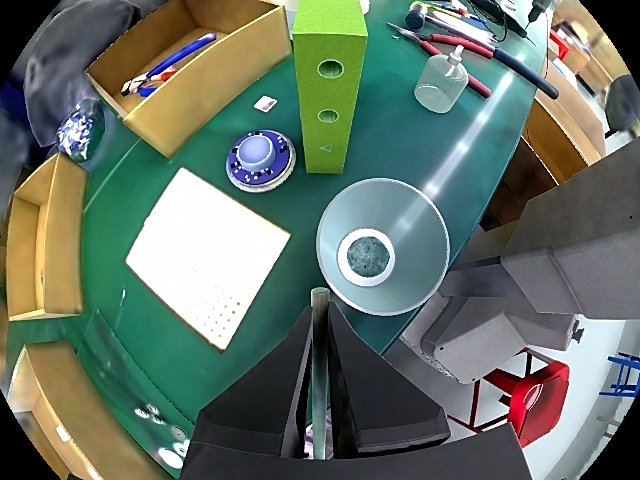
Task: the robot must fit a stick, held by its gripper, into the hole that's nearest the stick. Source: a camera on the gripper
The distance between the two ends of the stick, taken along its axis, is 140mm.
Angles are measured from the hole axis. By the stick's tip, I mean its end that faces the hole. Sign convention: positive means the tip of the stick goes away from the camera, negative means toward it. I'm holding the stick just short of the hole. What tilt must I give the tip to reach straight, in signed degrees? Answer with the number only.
19
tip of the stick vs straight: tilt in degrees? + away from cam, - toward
-19°
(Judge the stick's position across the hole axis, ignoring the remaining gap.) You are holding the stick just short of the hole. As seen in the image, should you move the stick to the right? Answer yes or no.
Yes
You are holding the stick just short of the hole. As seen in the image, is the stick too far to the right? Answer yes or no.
No
